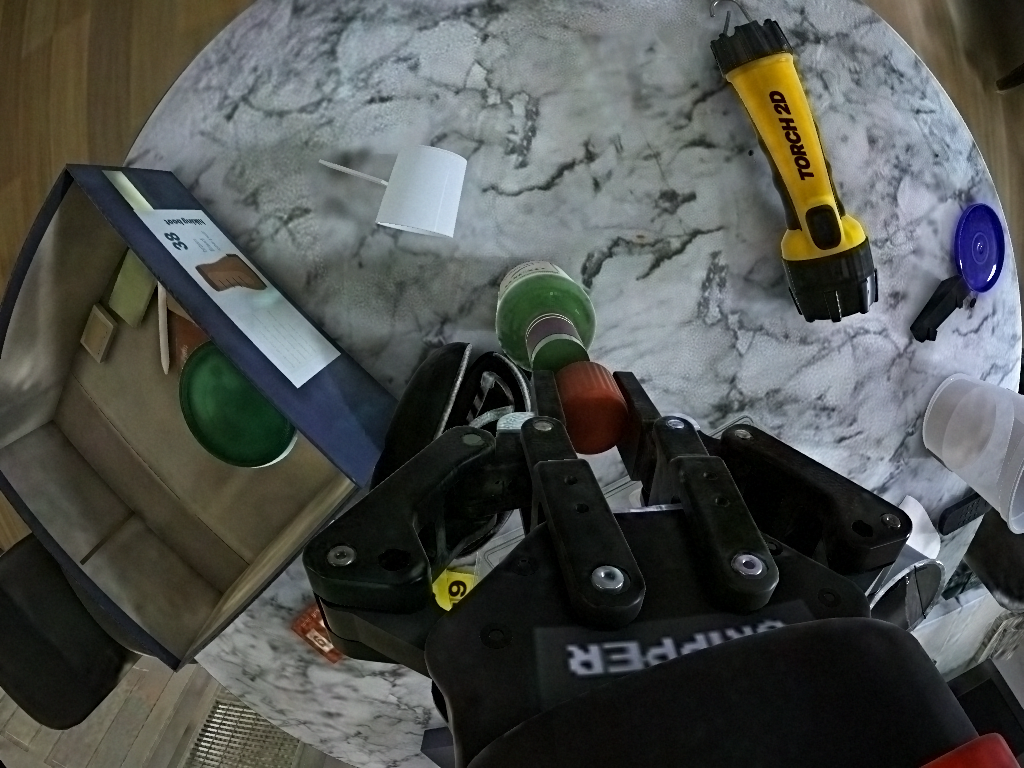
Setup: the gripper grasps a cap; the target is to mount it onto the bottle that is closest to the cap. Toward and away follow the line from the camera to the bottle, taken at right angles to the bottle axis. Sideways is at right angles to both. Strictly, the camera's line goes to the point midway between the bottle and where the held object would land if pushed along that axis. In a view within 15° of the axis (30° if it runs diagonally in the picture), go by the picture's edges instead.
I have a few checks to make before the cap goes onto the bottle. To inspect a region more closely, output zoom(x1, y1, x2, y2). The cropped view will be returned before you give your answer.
zoom(460, 320, 650, 510)
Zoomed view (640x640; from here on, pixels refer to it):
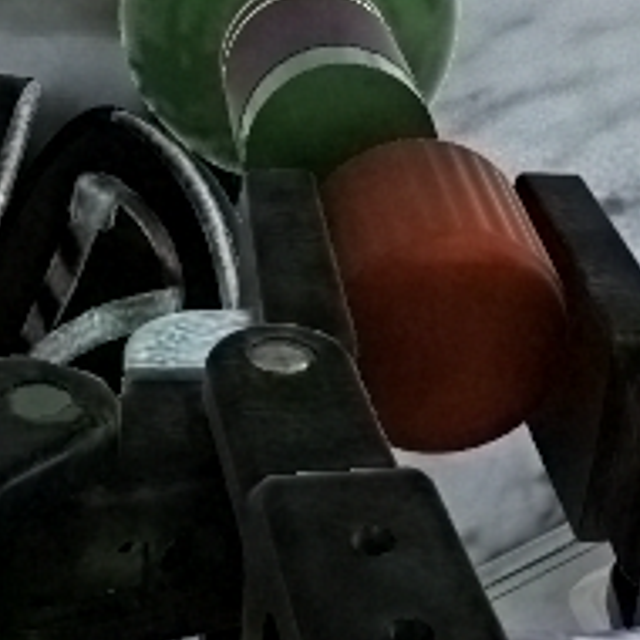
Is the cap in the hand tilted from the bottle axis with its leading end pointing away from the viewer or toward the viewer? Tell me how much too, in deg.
toward, 7.2 deg
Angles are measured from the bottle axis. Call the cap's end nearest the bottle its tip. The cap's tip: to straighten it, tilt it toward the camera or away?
Away, by 7.2°.
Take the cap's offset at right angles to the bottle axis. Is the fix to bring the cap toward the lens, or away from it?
Toward the lens, 9 mm.
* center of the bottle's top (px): (342, 159)
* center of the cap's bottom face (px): (411, 244)
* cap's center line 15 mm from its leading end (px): (437, 316)
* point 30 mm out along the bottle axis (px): (377, 258)
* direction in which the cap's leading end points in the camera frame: [-0.03, -0.43, 0.90]
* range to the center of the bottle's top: 17.2 cm
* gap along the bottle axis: 6 mm
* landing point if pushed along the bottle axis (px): (404, 226)
